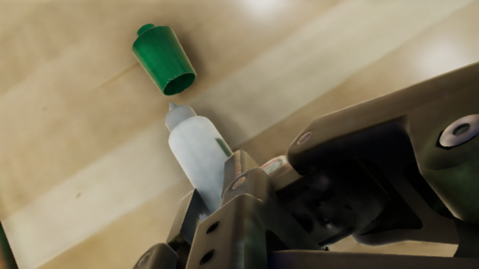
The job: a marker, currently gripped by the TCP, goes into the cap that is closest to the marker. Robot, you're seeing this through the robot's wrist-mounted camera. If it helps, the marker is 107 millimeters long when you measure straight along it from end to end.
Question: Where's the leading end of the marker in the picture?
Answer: (170, 103)
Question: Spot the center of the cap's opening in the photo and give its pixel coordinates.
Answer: (179, 84)
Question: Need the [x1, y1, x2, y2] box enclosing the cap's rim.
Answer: [163, 72, 195, 95]
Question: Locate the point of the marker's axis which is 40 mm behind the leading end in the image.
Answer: (222, 183)
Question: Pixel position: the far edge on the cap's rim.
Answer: (182, 90)
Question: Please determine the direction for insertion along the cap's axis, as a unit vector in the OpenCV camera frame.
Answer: [-0.52, -0.82, 0.25]
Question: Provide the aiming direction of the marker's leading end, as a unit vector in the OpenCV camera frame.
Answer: [-0.52, -0.72, 0.47]
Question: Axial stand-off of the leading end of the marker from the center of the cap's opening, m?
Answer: 0.005 m
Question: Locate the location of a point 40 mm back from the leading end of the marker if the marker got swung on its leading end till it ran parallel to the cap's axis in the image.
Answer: (224, 191)
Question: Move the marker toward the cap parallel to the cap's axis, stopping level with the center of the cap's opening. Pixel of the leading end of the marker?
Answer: (164, 93)
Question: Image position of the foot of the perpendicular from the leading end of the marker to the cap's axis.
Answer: (185, 93)
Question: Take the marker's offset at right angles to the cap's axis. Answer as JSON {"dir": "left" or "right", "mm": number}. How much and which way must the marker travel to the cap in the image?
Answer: {"dir": "right", "mm": 7}
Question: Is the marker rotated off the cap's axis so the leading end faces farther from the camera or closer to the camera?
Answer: farther
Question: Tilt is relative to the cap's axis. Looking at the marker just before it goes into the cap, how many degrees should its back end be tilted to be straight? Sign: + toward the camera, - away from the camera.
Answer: -14°
